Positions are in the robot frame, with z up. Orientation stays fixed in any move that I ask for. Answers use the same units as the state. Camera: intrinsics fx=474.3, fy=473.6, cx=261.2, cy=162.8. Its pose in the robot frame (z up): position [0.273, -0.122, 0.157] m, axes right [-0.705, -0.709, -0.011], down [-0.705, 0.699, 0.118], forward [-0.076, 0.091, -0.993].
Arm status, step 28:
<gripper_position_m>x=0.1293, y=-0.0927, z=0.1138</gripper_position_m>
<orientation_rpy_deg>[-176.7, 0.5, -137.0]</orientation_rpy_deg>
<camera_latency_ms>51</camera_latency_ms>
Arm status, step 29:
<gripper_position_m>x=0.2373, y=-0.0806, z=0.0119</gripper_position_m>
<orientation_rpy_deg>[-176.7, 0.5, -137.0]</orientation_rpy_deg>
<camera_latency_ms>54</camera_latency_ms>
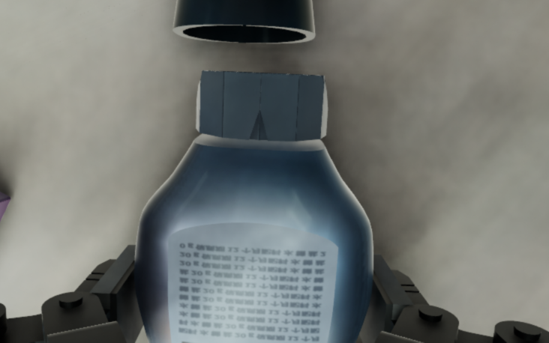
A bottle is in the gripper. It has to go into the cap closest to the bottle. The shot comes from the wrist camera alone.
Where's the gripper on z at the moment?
0.0119 m
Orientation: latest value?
[-176.7, 0.5, -137.0]
